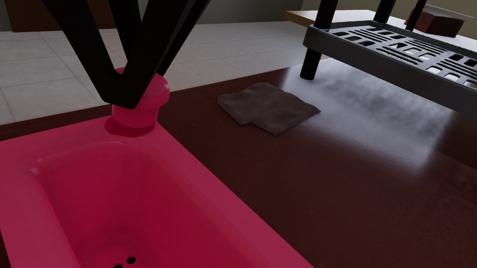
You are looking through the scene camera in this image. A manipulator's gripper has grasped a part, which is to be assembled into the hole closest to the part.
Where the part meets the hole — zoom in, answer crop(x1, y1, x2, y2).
crop(90, 70, 190, 170)
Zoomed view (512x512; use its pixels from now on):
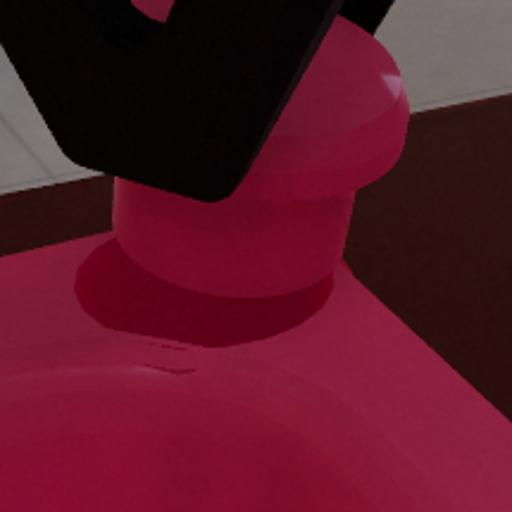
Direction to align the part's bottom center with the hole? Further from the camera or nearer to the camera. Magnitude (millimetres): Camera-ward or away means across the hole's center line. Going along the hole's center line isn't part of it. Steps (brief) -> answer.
Bottom at (231, 229), hole at (207, 278)
Gap along the axis ≈ 2.9 mm
Pushed straight in, it lands at (233, 253)
Its miss has a component of 23.7 px further from the camera
Scale that way ≈ 5.34 px/mm
Offset = 23.7 / 5.34 = 4.4 mm
Final answer: nearer, 4.4 mm
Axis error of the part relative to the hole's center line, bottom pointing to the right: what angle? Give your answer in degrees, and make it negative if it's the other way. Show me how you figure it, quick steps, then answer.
Bottom at (231, 229)
10 mm back along its center line: (242, 146)
If it were straight, that would be at (227, 140)
The difference has a component of 14.1 px to the right
At about 10.96 px/mm, that's 14.1 / 10.96 = 1.3 mm
Its rear end leans asin(1.3 / 10) = 7° that way, so its bottom points to the left
Final answer: -7
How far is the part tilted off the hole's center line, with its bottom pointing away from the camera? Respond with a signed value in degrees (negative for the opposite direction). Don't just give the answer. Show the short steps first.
If it were straight, the part would be seen about 59° from end-on
It's seen about 54° from end-on
Its rear end leans 59 - 54 = 5° nearer to the camera, so its bottom points further from the camera
Final answer: 5
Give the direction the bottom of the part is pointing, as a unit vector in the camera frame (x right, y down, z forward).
[-0.31, 0.77, 0.56]
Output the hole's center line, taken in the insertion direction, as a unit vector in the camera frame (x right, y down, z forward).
[-0.16, 0.82, 0.55]
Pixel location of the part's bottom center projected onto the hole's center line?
(206, 253)
